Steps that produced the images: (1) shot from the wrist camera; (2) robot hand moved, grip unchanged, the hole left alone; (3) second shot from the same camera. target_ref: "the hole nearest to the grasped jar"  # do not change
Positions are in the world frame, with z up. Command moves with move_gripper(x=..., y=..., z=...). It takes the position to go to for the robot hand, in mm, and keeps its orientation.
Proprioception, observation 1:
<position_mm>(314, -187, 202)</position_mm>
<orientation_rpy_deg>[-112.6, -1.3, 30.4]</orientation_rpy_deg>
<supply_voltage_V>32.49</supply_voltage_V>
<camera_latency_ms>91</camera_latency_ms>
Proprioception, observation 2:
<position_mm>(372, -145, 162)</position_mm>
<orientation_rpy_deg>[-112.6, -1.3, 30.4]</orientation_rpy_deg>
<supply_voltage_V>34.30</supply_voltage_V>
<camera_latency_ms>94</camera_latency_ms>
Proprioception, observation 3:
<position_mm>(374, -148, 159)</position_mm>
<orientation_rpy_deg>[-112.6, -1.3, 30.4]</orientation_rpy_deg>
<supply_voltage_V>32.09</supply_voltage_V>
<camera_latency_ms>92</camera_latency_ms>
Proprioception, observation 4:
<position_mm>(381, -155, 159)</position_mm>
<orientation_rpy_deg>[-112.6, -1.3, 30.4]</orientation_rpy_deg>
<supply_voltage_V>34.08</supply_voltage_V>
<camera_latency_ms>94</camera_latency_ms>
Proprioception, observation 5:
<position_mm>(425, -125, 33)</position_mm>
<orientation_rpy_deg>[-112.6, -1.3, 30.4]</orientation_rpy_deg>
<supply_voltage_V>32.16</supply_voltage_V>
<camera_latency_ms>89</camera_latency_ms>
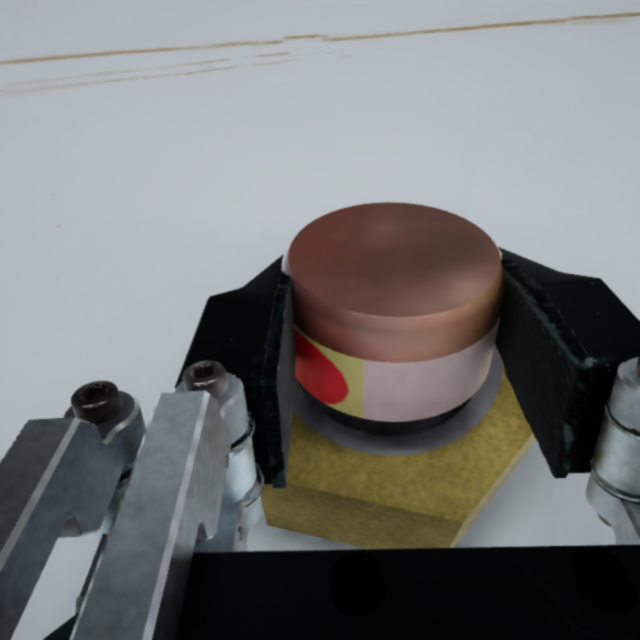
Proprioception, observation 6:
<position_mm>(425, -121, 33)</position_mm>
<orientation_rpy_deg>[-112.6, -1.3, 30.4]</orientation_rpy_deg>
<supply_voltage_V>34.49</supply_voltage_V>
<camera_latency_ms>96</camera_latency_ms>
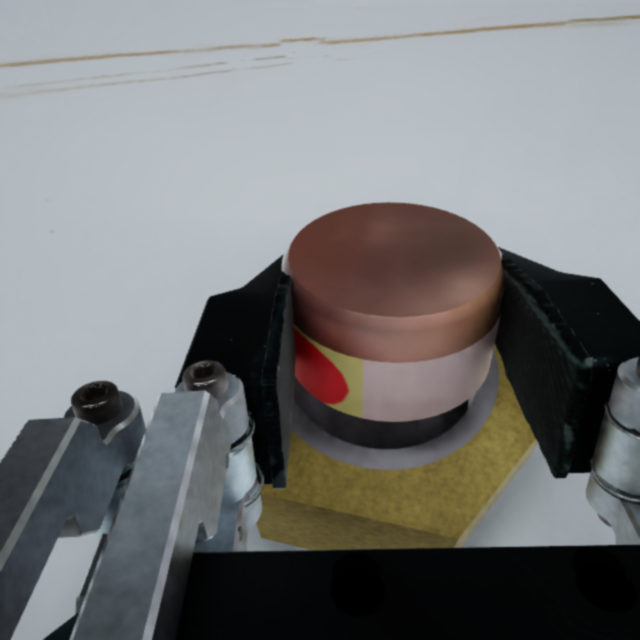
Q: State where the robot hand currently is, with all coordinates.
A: (425, -121, 33)
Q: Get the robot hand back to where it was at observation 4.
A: move_gripper(x=381, y=-155, z=159)
